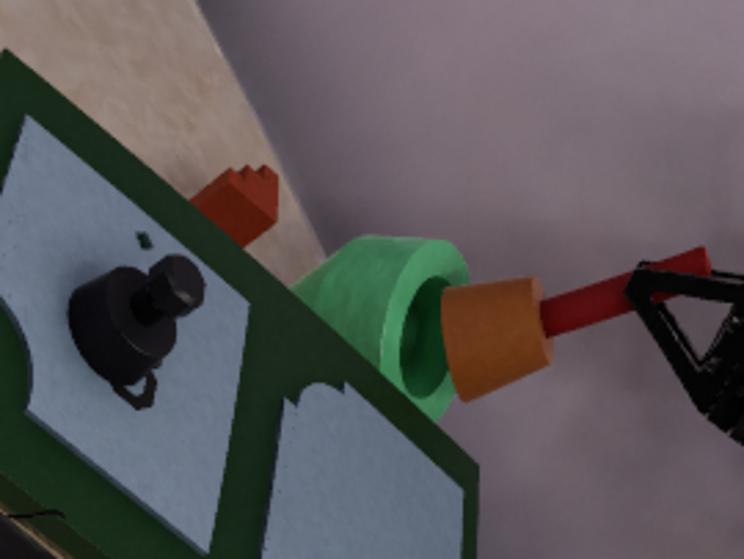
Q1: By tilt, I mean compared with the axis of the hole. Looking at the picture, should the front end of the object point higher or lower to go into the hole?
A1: higher
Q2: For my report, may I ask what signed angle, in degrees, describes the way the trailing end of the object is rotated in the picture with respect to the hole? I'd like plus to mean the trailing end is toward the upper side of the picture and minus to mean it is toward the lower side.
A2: +20°
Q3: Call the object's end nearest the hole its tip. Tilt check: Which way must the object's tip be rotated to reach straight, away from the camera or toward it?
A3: The tip must be rotated 15° away from the camera.
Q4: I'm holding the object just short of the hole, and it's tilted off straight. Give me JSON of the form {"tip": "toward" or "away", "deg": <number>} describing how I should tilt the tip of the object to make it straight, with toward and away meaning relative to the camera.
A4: {"tip": "away", "deg": 15}
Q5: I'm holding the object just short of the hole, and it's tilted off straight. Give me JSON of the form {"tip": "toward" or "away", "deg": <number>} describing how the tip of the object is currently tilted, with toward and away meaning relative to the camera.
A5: {"tip": "toward", "deg": 15}
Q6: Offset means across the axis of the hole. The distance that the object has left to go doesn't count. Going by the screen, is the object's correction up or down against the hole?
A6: The correction is up on the screen.
